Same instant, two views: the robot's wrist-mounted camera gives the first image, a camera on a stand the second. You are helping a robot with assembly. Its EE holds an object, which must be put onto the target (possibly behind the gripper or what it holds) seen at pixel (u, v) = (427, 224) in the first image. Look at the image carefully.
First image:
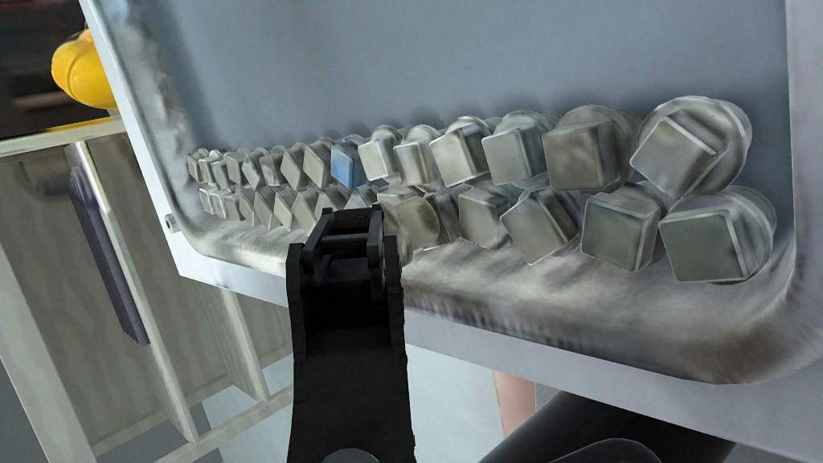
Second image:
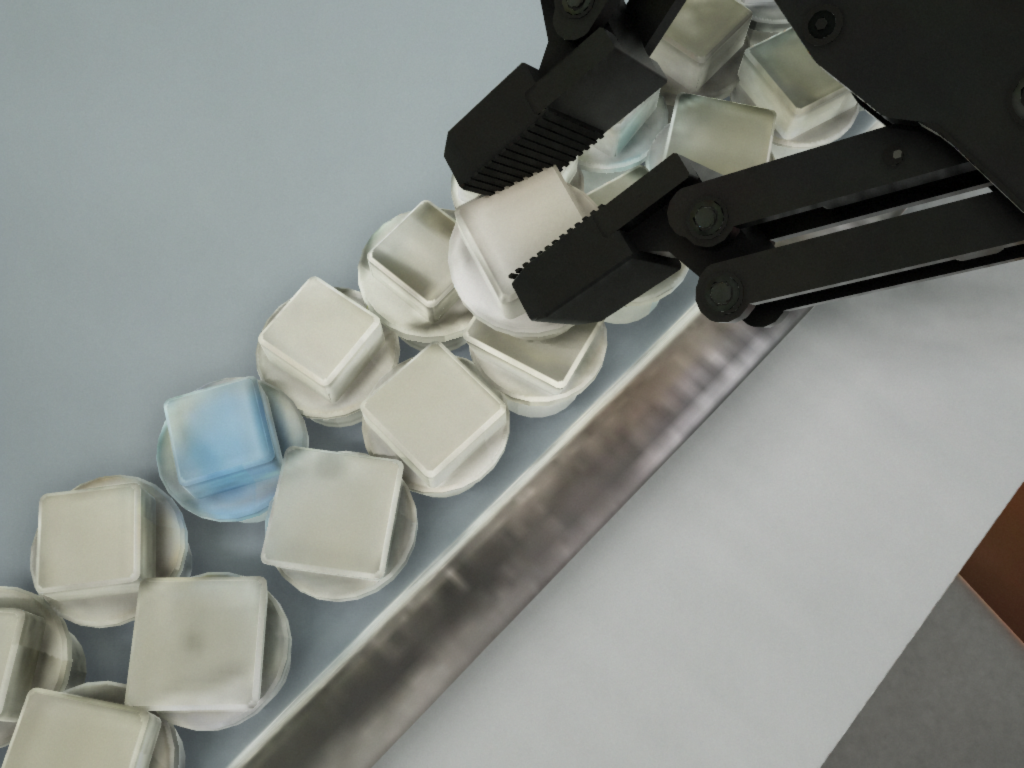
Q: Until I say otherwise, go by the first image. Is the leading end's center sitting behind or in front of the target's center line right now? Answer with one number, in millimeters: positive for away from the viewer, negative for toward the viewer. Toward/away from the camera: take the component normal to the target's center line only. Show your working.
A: The first image: leading end at (426, 218), target at (427, 224)
The second image: leading end at (535, 290), target at (539, 315)
Let g be the gap along the axis, d the offset away from the first image's camera, and s the offset downward in the first image
s ≈ -2.4 mm
In the first image it looks -0.6 mm out along the axis: 0.79 g + 0.61 d = -0.6
In the second image it looks 4.5 mm out along the axis: 0.45 g - 0.83 d - 0.34 s = 4.5
Solving: g = 1.9 mm, d = -3.4 mm
Answer: -3.4
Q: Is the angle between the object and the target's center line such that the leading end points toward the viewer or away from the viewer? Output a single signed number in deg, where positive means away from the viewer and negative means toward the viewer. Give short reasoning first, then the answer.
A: Leading end at (426, 218)
10 mm back along its center line: (405, 227)
If it were straight, that would be at (407, 226)
The difference has a component of 2.5 px away from the viewer
At about 1.5 px/mm, that's 2.5 / 1.5 = 1.7 mm
Its tail end leans asin(1.7 / 10) = 10° that way, so its leading end points toward the viewer
Answer: -10
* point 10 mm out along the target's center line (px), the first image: (408, 232)
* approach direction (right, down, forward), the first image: [0.74, -0.33, 0.59]
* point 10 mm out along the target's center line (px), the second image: (540, 289)
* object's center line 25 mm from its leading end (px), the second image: (529, 237)
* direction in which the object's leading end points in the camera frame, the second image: [0.06, 0.23, 0.97]
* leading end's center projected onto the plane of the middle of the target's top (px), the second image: (535, 294)
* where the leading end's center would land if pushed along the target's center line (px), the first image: (429, 216)
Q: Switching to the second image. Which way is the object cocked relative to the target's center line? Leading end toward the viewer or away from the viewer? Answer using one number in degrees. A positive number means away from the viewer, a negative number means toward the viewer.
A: 9
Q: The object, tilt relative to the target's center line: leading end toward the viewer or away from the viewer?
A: away
